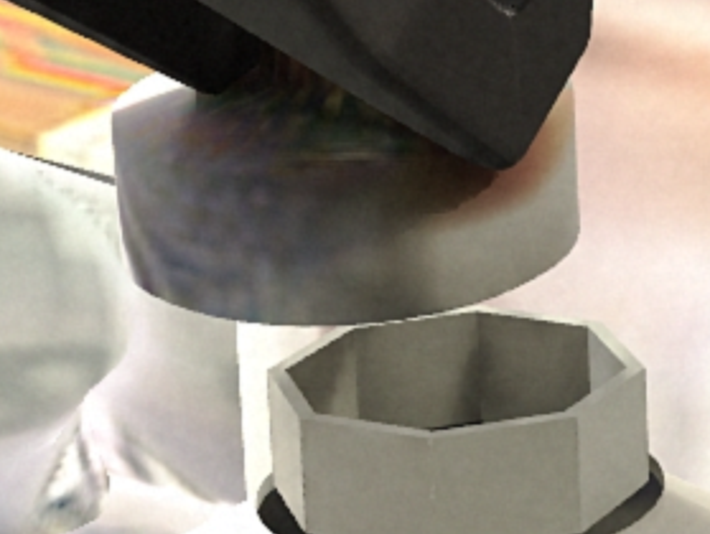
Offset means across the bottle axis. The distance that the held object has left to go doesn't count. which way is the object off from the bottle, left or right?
left
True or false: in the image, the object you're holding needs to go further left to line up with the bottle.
False
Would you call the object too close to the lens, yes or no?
Yes
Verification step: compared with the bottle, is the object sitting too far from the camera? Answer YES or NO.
NO
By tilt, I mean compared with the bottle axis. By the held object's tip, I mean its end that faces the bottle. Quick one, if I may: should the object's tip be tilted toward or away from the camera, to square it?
Toward
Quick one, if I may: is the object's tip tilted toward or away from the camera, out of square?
Away
